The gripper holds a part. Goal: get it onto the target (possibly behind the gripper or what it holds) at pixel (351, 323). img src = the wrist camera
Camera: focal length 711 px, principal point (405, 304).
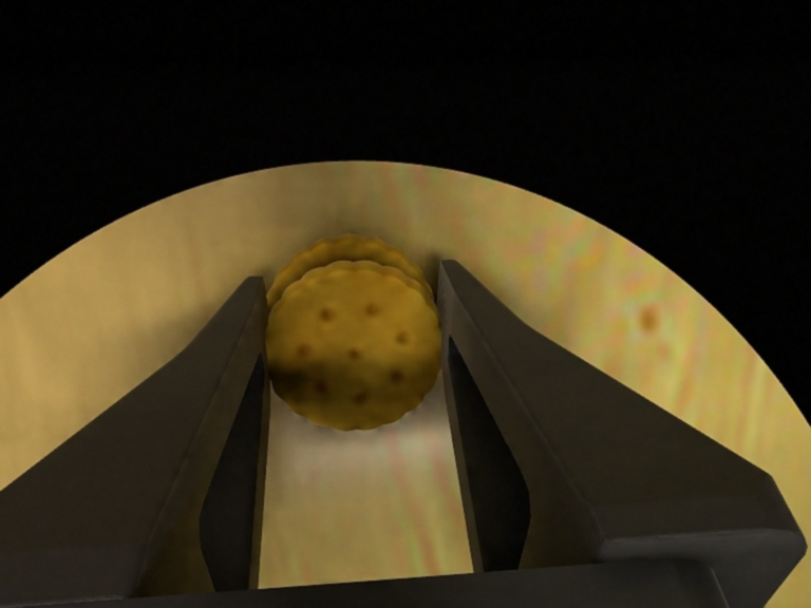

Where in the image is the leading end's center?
(354, 341)

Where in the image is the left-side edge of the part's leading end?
(264, 352)

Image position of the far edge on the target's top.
(360, 403)

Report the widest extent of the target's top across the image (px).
172

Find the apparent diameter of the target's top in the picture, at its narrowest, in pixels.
160

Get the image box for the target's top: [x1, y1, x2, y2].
[264, 240, 436, 401]

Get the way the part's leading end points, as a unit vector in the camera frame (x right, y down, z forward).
[-0.12, -0.37, 0.92]

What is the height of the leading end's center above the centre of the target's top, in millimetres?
3.7

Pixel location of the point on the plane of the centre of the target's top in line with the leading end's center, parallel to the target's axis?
(353, 335)

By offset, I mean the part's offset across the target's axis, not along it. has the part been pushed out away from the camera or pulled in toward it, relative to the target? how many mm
pushed out away from the camera, 2.6 mm

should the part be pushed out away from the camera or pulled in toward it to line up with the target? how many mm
pulled in toward the camera, 2.6 mm

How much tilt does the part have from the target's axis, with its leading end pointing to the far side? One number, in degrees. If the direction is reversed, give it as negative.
-6

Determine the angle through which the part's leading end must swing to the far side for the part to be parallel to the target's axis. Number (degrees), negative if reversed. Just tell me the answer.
6

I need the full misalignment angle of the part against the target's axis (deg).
6
